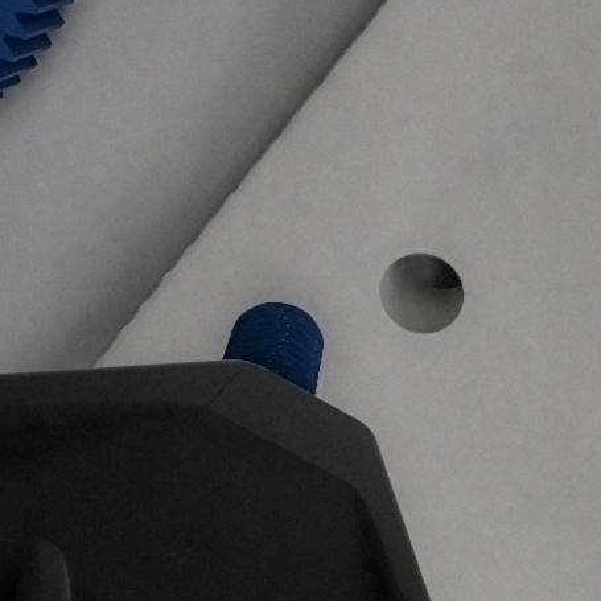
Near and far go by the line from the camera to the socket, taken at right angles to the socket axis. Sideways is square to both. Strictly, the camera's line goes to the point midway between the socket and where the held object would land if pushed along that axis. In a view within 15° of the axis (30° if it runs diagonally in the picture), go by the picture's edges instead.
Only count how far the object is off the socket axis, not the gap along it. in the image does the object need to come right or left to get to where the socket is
right

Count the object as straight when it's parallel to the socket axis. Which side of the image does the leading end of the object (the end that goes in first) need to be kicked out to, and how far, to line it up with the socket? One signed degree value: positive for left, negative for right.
-11°
